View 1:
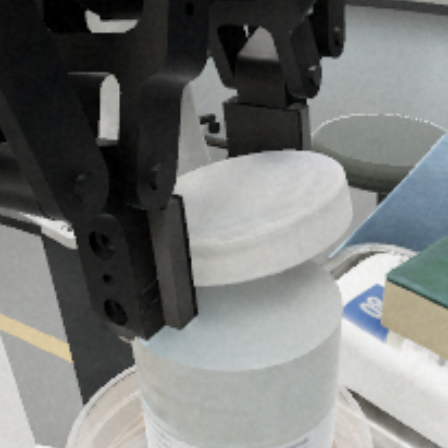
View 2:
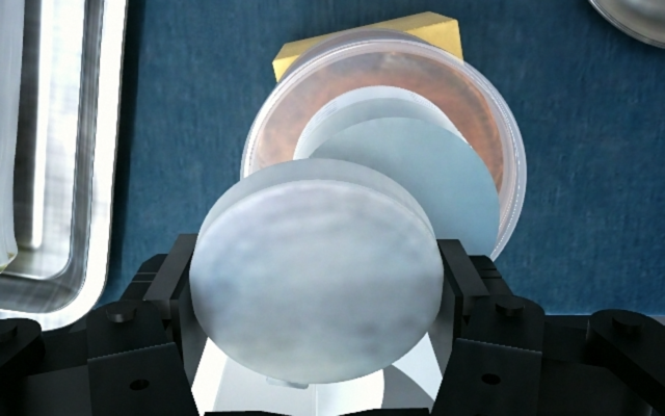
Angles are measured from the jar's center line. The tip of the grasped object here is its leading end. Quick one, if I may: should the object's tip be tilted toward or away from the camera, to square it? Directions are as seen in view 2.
Away

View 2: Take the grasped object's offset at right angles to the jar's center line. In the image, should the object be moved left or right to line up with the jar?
Right

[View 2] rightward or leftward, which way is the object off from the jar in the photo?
leftward

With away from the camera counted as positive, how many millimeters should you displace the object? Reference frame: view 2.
-4.8 mm
